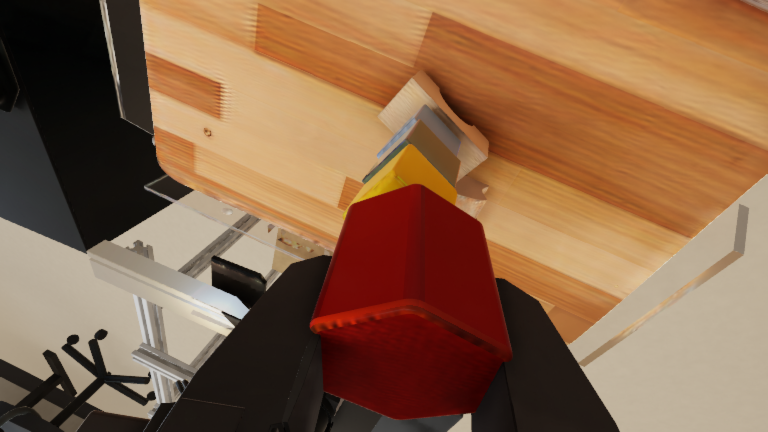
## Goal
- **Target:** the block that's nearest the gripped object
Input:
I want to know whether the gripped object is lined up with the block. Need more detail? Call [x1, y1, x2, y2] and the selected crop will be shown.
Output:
[240, 92, 580, 432]
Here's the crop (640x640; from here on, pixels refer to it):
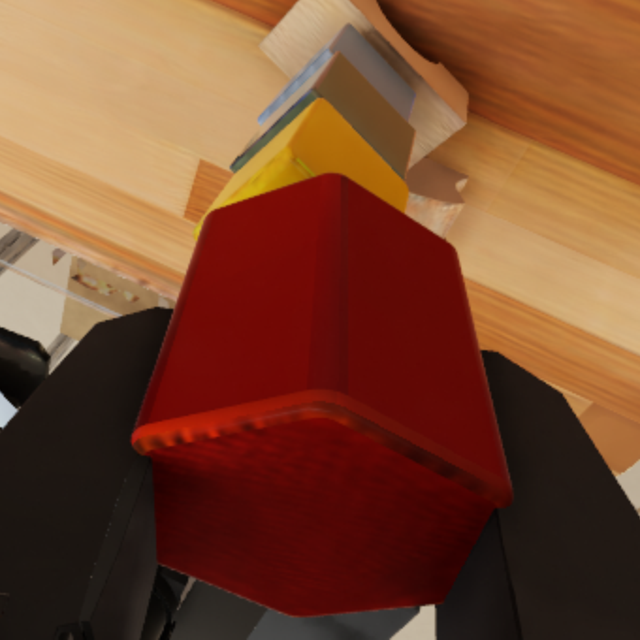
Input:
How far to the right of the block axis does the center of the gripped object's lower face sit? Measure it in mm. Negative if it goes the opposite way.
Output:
7.5
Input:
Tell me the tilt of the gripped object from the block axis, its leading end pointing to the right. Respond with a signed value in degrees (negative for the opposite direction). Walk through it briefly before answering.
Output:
Leading end at (320, 283)
30 mm back along its center line: (311, 445)
If it were straight, that would be at (266, 428)
The difference has a component of 47.7 px to the right
At about 8.44 px/mm, that's 47.7 / 8.44 = 5.7 mm
Its tail end leans asin(5.7 / 30) = 11° that way, so its leading end points to the left
Final answer: -11
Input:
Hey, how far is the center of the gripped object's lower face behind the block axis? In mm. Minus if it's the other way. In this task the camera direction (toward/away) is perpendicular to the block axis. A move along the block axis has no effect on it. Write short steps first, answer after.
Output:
Leading end at (320, 283), block at (287, 248)
Gap along the axis ≈ 16.5 mm
Pushed straight on, it lands at (340, 230)
Its miss has a component of 37.7 px toward the viewer
Scale that way ≈ 4.46 px/mm
Offset = 37.7 / 4.46 = 8.5 mm
Final answer: -8.5
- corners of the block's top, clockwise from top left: (188, 238), (287, 150), (396, 260), (287, 330)
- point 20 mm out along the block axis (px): (256, 314)
